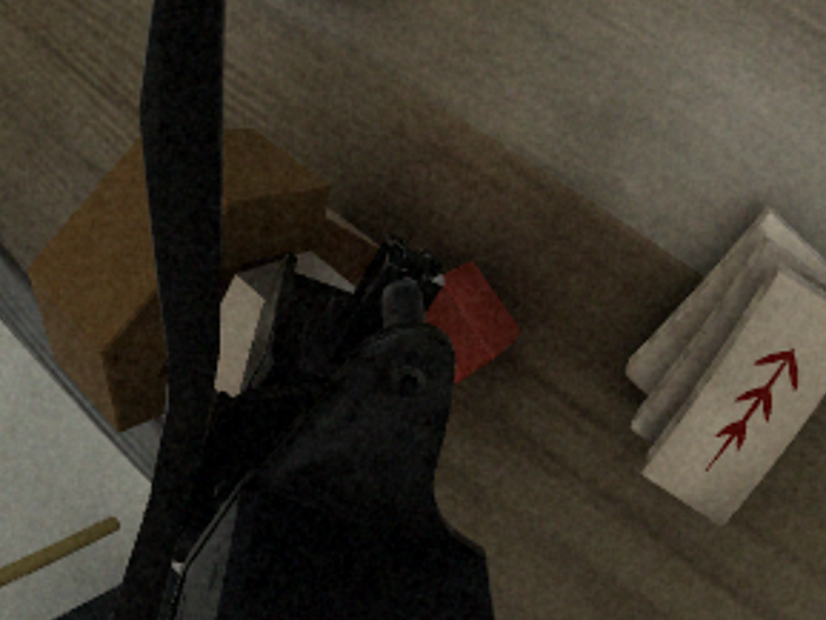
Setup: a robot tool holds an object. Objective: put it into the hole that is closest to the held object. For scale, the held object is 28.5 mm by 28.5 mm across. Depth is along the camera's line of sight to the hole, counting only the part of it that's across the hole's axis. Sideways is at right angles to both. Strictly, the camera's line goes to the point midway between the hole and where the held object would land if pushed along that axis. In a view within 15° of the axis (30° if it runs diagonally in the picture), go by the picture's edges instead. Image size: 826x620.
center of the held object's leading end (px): (251, 306)
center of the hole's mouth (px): (225, 313)
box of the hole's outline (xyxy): [156, 250, 291, 378]
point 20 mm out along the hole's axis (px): (285, 367)
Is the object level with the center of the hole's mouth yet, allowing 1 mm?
no
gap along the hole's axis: 3 mm
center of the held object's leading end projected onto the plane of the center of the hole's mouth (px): (243, 299)
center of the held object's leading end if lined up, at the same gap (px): (234, 321)
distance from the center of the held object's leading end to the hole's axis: 6 mm
